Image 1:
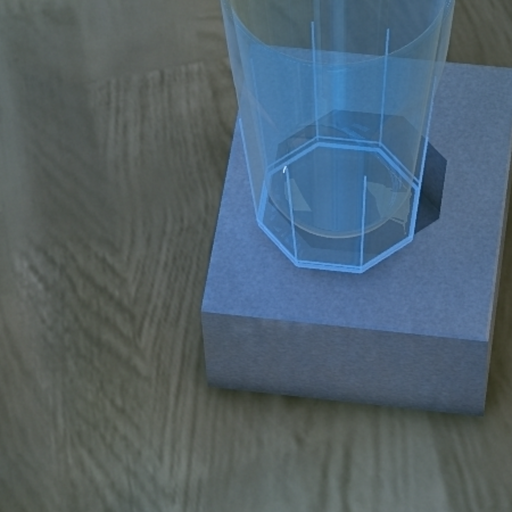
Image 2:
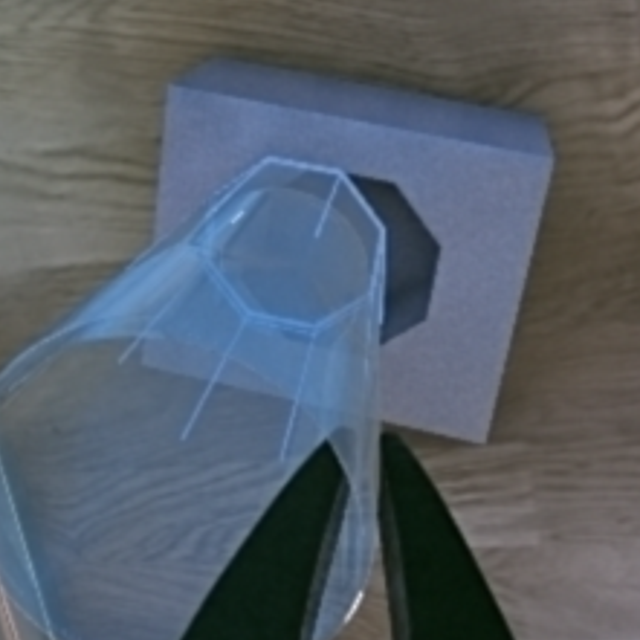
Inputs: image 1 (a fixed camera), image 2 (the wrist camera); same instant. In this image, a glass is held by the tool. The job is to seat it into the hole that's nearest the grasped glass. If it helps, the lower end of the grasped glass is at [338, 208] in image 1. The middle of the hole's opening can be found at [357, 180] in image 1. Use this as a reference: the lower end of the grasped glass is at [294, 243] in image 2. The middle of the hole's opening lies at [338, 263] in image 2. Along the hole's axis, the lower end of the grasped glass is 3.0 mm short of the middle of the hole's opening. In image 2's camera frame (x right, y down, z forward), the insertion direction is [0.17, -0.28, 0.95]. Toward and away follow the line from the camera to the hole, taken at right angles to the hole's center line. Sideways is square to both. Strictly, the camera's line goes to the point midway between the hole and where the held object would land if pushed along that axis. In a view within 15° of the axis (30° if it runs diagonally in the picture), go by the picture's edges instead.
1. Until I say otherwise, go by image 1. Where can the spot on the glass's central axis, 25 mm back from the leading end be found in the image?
[338, 168]

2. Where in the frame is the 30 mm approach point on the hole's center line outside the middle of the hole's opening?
[357, 133]

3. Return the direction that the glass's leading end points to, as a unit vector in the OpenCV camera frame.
[0.03, 0.55, 0.83]

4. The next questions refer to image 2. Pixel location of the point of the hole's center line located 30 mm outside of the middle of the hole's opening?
[322, 304]

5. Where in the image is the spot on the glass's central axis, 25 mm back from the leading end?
[277, 276]

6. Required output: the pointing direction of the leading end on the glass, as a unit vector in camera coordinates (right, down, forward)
[0.15, -0.29, 0.95]

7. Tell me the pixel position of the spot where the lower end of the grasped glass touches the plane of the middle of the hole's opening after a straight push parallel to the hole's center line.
[295, 240]

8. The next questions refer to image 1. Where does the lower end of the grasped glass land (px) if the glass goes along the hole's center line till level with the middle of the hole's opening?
[339, 213]

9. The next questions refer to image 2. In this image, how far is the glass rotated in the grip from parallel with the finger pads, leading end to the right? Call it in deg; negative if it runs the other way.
+4

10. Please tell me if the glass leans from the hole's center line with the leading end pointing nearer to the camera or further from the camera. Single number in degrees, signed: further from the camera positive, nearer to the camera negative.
0

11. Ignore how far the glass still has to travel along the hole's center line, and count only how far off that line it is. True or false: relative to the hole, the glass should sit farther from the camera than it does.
True

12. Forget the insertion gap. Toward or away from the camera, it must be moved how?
Away from the camera

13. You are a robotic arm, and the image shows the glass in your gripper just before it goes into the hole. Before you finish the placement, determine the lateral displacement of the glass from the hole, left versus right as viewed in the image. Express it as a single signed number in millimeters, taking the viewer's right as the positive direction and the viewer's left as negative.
-16.2 mm

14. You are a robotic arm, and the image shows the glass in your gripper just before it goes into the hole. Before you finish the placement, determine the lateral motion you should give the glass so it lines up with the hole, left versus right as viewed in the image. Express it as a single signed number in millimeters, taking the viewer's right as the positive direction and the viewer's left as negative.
+16.2 mm
